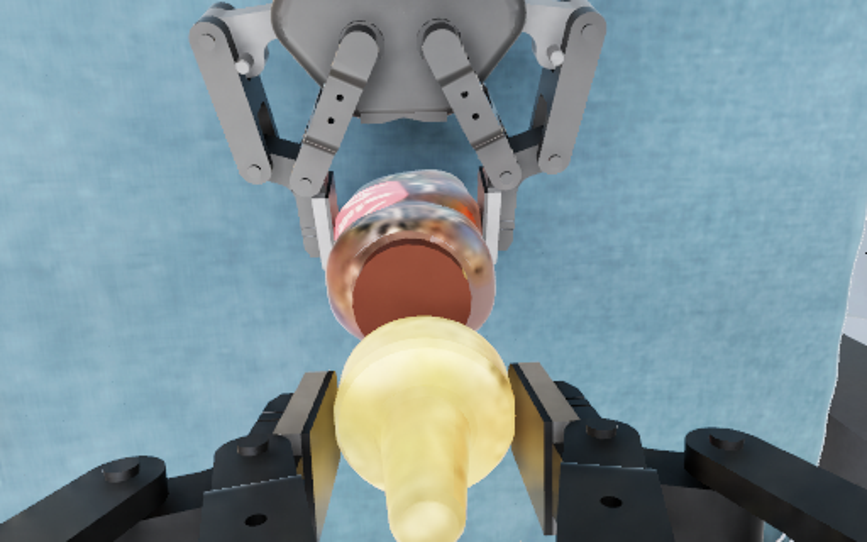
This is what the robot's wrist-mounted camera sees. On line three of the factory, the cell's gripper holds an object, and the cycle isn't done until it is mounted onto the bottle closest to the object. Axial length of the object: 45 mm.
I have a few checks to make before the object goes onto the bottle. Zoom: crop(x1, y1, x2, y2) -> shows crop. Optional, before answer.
crop(230, 152, 620, 542)
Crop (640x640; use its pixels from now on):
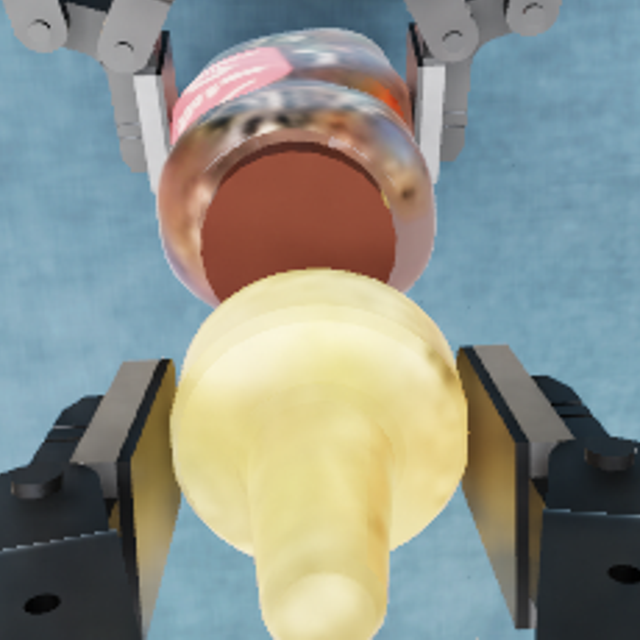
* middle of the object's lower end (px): x=318, y=395
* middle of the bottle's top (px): x=298, y=247
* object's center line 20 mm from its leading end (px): x=321, y=470
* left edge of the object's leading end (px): x=178, y=404
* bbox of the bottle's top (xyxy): [201, 152, 395, 337]
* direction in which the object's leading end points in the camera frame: [-0.03, -0.29, 0.96]
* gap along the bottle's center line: 40.3 mm
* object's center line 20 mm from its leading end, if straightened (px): x=323, y=467
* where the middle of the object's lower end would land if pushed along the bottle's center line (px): x=311, y=296
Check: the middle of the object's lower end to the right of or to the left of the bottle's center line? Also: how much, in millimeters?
1.8 mm right
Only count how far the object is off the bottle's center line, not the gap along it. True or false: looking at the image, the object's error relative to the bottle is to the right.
True
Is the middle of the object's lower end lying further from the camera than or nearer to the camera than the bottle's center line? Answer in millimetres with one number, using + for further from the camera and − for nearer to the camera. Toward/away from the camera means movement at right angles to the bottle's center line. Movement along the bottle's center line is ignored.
9.9
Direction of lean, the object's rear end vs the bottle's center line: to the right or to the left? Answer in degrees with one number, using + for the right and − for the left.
-1
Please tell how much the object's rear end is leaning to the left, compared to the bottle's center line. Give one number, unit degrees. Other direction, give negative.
1
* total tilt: 2°
